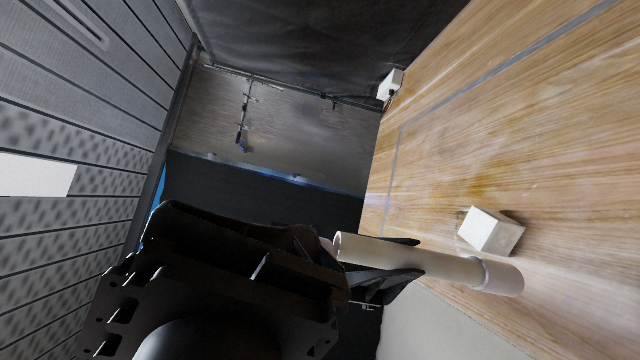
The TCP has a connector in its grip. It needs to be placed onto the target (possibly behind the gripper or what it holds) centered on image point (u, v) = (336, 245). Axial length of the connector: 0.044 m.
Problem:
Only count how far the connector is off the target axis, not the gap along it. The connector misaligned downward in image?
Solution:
Yes
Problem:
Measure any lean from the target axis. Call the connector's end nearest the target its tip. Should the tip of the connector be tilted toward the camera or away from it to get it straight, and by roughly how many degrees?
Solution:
Toward the camera, 25°
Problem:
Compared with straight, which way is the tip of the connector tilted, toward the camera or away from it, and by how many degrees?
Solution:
Away from the camera, 25°
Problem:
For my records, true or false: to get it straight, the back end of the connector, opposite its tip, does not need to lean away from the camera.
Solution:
False
